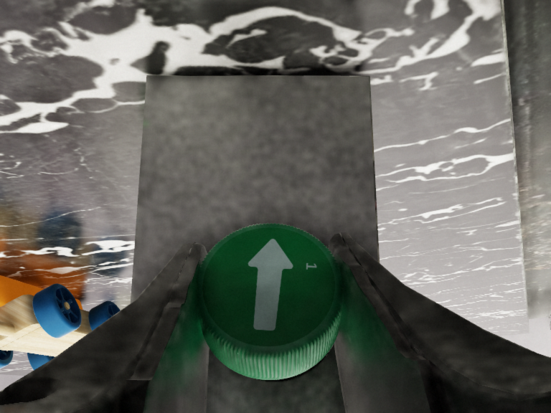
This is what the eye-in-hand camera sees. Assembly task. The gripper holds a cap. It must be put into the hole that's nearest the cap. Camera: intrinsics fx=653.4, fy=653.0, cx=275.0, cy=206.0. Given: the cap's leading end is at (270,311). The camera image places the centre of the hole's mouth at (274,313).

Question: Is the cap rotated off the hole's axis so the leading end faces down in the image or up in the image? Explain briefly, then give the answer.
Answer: Leading end at (270,311)
10 mm back along its center line: (269,290)
If it were straight, that would be at (270,303)
The difference has a component of 13.2 px up in the image
At about 5.01 px/mm, that's 13.2 / 5.01 = 2.6 mm
Its back end leans asin(2.6 / 10) = 15° that way, so its leading end points down in the image
=> down

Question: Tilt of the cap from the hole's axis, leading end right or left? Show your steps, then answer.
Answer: Leading end at (270,311)
10 mm back along its center line: (269,290)
If it were straight, that would be at (270,303)
The difference has a component of 1.5 px left
At about 5.06 px/mm, that's 1.5 / 5.06 = 0.3 mm
Its back end leans asin(0.3 / 10) = 2° that way, so its leading end points right
=> right

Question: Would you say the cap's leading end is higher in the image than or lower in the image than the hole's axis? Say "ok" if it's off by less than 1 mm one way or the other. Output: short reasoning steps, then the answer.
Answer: Leading end at (270,311), hole at (274,313)
Gap along the axis ≈ 22.9 mm
Pushed straight in, it lands at (270,326)
Its miss has a component of 13.1 px down in the image
Scale that way ≈ 4.09 px/mm
Offset = 13.1 / 4.09 = 3.2 mm
=> lower
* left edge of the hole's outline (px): (208,313)
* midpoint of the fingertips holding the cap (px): (265,227)
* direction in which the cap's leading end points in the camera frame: [0.02, 0.56, 0.83]
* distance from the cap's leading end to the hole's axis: 3.3 mm
